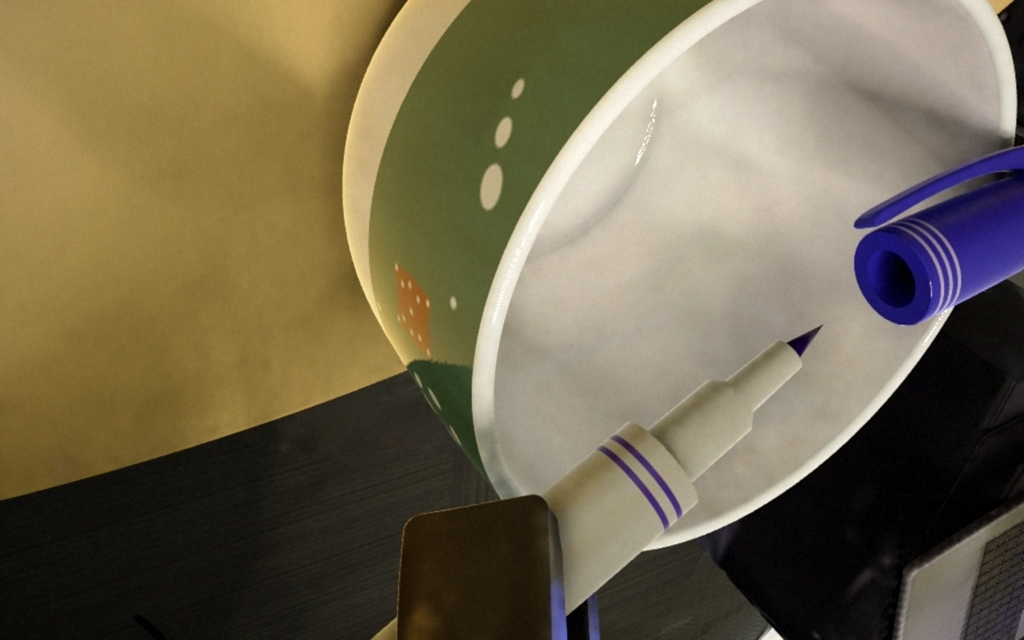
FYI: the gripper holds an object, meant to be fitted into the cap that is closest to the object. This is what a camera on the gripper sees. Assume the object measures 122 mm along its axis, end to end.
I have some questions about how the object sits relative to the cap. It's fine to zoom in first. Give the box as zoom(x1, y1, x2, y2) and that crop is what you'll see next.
zoom(604, 130, 1024, 550)
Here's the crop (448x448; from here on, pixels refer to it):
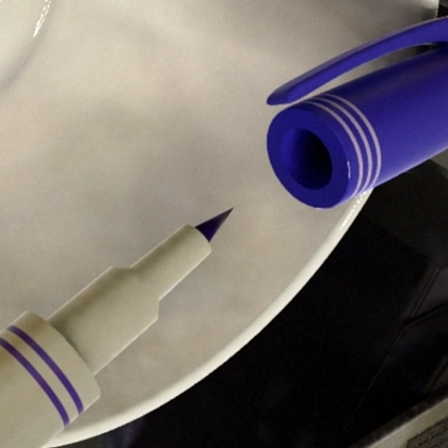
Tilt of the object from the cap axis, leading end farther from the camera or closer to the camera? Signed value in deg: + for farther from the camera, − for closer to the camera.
-9
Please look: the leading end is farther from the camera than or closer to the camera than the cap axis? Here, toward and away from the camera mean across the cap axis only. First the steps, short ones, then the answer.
Leading end at (234, 206), cap at (305, 158)
Gap along the axis ≈ 22.7 mm
Pushed straight in, it lands at (346, 154)
Its miss has a component of 38.1 px closer to the camera
Scale that way ≈ 4.32 px/mm
Offset = 38.1 / 4.32 = 8.8 mm
=> Closer
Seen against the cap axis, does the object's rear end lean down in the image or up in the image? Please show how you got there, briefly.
Leading end at (234, 206)
30 mm back along its center line: (87, 332)
If it were straight, that would be at (69, 283)
The difference has a component of 52.6 px down in the image
At about 7.13 px/mm, that's 52.6 / 7.13 = 7.4 mm
Its rear end leans asin(7.4 / 30) = 14° that way, so its leading end points up in the image
=> Down
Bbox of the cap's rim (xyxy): [281, 127, 332, 189]
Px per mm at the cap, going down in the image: 6.1
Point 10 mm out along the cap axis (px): (259, 180)
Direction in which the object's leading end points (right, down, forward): [0.77, -0.60, 0.19]
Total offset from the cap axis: 9.1 mm
